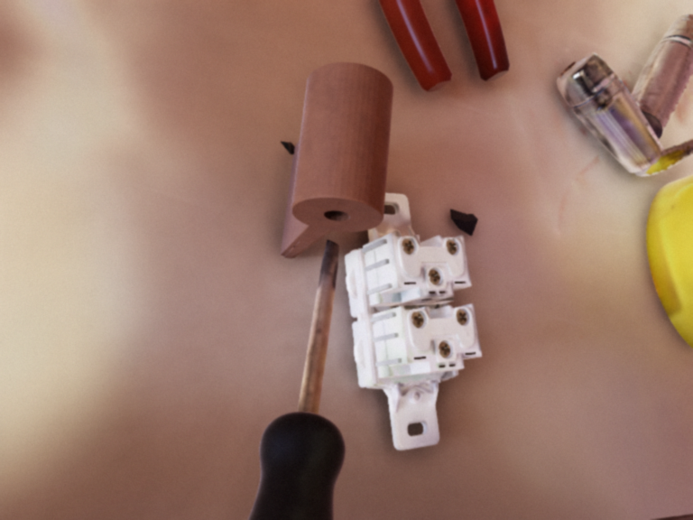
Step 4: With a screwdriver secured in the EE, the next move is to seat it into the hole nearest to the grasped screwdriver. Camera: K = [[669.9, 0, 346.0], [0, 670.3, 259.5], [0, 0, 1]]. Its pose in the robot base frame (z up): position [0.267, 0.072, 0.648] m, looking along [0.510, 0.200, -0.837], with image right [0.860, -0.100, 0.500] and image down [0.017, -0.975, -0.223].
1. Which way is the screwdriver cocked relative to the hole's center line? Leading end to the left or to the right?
right
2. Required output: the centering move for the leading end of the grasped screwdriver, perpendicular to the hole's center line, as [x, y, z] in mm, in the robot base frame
[0.1, 0.0, 0.6]
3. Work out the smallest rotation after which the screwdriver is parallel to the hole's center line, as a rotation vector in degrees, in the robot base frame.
[26, -6, 16]
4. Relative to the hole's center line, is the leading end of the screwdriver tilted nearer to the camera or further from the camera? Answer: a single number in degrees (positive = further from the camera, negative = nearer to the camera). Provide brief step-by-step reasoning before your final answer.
If it were straight, the screwdriver would be seen about 71° from end-on
It's seen about 40° from end-on
Its tail end leans 71 - 40 = 31° nearer to the camera, so its leading end points further from the camera
Answer: 31
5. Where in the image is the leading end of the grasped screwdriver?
[333, 242]
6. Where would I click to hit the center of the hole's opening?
[337, 215]
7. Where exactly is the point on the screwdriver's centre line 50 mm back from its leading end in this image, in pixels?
[312, 380]
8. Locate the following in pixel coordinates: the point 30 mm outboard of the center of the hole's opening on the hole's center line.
[326, 316]
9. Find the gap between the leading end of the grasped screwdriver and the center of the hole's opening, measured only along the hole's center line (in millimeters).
8.2 mm
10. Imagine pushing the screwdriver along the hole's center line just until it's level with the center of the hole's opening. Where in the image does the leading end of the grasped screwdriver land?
[335, 216]
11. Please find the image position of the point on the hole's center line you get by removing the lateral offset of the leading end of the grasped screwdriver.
[334, 242]
